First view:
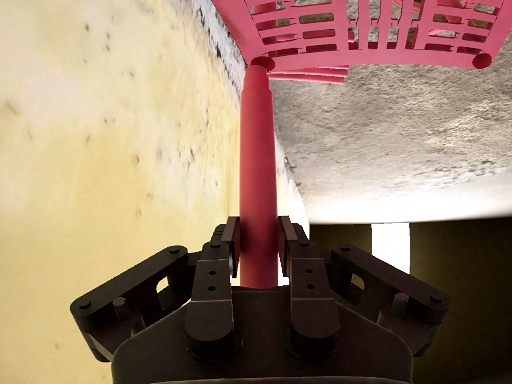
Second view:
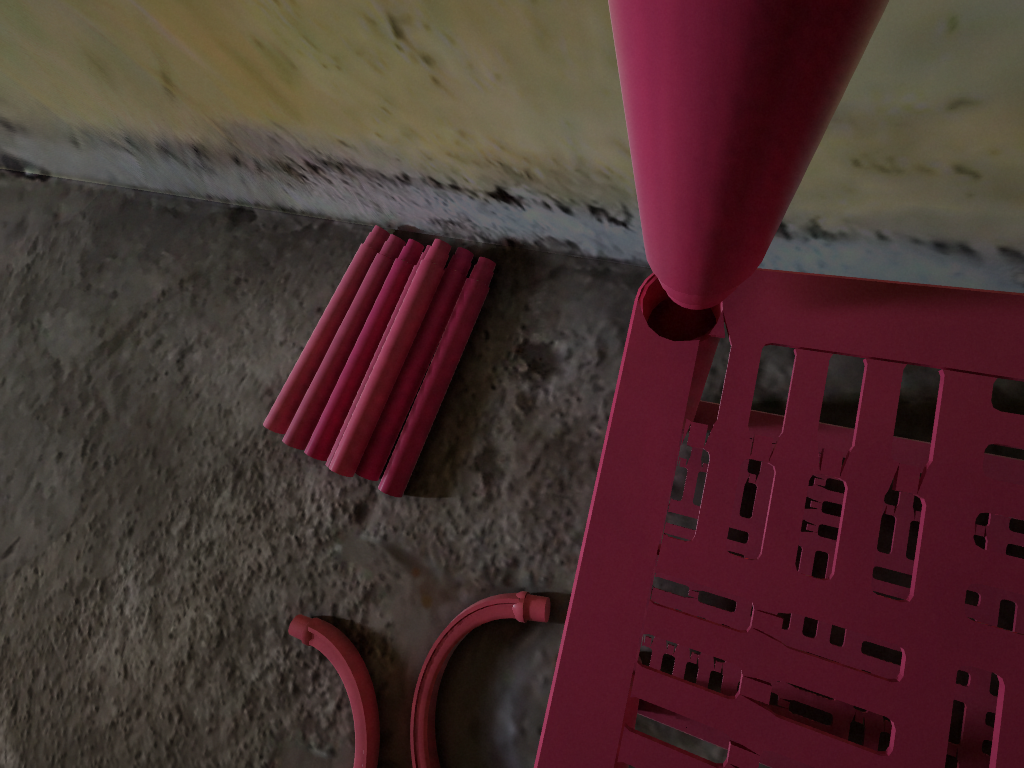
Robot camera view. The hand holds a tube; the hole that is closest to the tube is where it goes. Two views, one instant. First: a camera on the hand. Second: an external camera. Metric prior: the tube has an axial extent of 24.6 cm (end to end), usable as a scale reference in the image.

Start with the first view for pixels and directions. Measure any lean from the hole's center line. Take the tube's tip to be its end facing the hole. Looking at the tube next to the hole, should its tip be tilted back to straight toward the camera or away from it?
Its tip should be tilted back toward the camera.
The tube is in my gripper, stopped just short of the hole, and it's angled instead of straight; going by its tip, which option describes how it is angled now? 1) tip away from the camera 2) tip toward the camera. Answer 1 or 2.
1
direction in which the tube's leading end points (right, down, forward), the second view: [0.31, 0.11, 0.94]
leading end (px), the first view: (255, 72)
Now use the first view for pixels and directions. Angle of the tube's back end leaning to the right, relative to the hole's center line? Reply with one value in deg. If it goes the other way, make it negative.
3
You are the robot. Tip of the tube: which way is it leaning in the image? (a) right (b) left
b
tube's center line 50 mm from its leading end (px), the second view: (713, 179)
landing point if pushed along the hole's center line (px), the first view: (256, 62)
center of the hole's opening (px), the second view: (681, 304)
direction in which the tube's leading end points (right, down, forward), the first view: [-0.01, -0.97, 0.26]
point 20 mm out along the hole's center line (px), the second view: (682, 277)
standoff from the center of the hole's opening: 10.7 mm
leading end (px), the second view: (698, 276)
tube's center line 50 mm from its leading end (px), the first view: (256, 122)
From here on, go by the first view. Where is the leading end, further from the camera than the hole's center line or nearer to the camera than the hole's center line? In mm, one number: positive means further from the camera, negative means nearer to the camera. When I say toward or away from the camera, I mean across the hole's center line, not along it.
-1.7
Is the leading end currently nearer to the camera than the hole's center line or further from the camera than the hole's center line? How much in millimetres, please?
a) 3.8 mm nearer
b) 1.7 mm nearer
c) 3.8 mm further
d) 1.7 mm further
b
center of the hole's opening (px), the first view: (262, 64)
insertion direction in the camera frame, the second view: [0.31, 0.18, 0.93]
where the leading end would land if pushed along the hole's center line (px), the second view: (697, 290)
